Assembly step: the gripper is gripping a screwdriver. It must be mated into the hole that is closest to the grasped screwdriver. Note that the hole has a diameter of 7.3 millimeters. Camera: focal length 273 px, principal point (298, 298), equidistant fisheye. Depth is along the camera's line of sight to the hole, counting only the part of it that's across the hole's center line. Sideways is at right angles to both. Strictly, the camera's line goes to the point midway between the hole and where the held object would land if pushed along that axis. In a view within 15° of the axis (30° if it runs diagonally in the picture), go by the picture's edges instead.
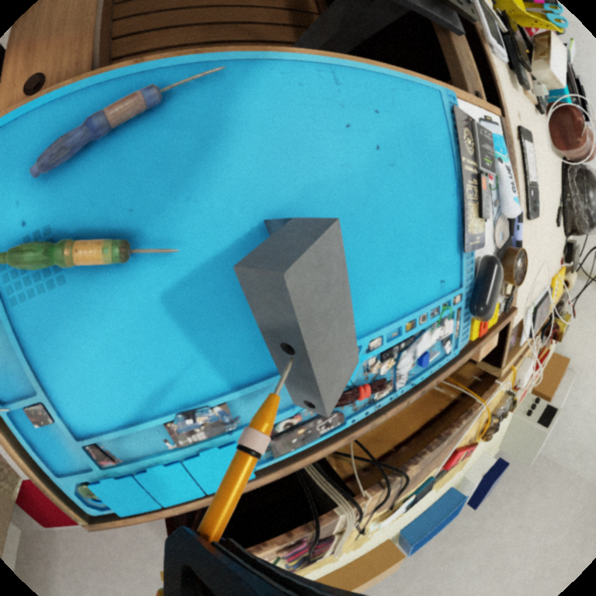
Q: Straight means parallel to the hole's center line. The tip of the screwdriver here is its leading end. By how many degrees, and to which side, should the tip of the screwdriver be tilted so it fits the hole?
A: 10° to the right
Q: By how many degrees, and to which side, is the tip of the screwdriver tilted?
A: 10° to the left
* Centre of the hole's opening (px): (287, 348)
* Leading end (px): (292, 357)
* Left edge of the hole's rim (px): (280, 343)
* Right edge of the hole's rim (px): (294, 354)
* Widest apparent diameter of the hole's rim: 18 px
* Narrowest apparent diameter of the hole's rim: 8 px
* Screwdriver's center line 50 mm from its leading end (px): (239, 471)
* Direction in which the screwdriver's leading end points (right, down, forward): [0.36, -0.71, 0.61]
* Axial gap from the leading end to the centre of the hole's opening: 1.8 mm
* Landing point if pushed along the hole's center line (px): (294, 354)
